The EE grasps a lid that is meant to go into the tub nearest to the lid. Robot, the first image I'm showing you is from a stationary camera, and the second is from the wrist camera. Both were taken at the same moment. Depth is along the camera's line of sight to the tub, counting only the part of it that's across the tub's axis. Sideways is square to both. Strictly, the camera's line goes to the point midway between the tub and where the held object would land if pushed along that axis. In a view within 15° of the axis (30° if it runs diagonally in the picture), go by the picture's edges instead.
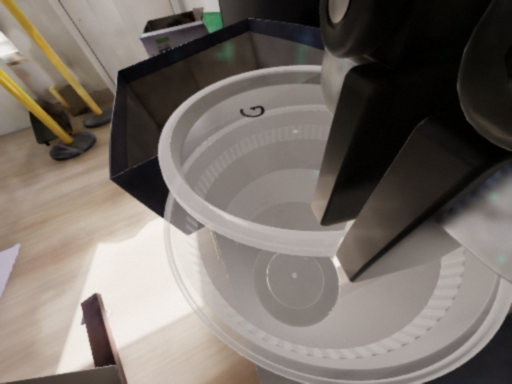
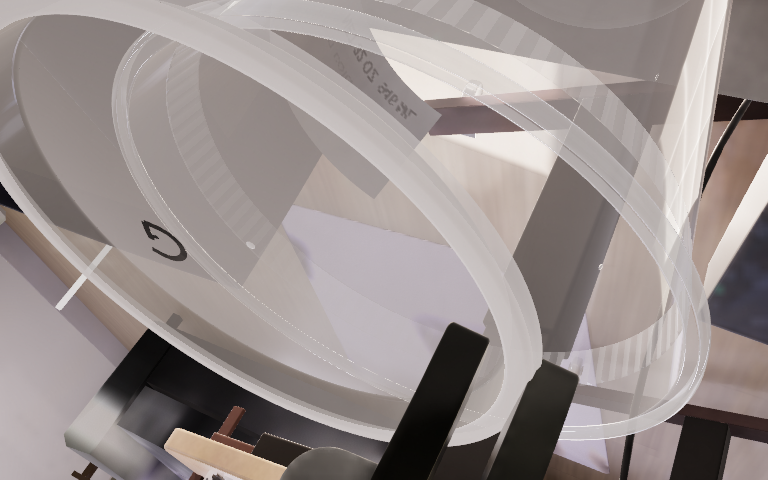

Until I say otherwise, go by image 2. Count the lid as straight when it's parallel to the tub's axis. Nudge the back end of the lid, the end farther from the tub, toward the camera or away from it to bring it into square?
Away from it

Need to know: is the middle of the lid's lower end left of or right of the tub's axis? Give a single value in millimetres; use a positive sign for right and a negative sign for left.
-23.3

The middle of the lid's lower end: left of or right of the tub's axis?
Left
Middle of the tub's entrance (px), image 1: (307, 179)
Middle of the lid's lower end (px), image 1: (295, 132)
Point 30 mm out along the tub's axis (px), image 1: (316, 106)
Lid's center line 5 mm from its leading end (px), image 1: (296, 122)
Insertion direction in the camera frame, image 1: [0.13, 0.62, 0.77]
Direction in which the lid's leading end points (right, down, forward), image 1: [0.07, 0.62, 0.78]
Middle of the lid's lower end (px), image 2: (252, 243)
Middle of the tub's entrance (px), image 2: (376, 276)
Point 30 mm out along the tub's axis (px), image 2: (295, 411)
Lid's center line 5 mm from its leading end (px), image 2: (237, 262)
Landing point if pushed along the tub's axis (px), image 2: (269, 219)
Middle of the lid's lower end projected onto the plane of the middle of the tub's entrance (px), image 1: (295, 143)
